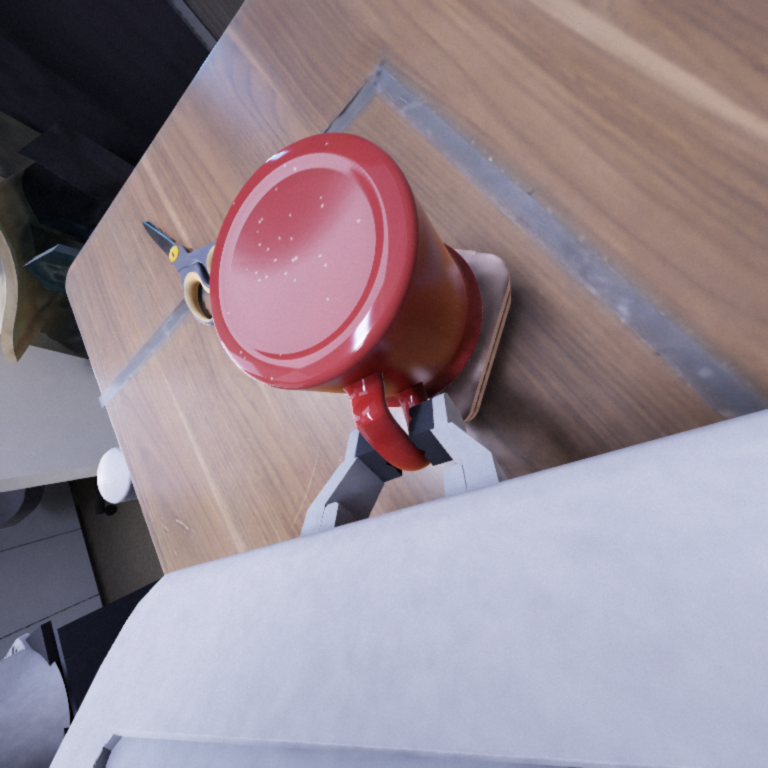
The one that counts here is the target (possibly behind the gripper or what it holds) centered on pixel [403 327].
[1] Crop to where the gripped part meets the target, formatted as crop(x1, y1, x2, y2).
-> crop(270, 160, 580, 470)
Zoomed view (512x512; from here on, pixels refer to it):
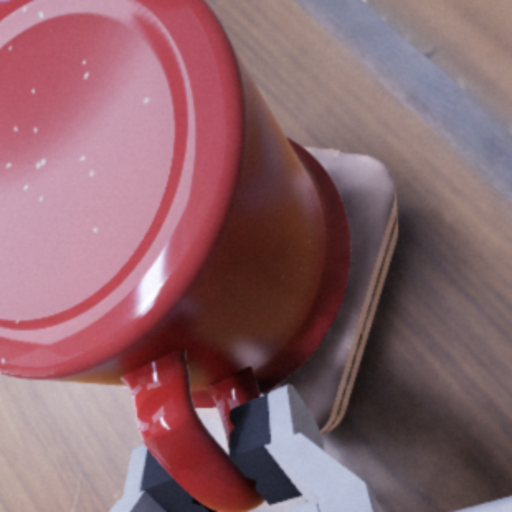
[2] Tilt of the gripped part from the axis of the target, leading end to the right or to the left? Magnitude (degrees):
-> Right, 2.4 degrees
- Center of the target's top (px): (221,277)
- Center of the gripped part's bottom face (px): (204,266)
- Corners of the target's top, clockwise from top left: (148,143), (384,169), (306,434), (89,363)
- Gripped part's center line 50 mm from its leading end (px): (120,216)
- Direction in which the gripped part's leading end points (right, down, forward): [0.43, 0.06, 0.90]
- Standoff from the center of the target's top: 0.015 m
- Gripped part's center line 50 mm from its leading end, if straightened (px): (128,216)
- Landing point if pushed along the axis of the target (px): (220,277)
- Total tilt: 2.4 degrees
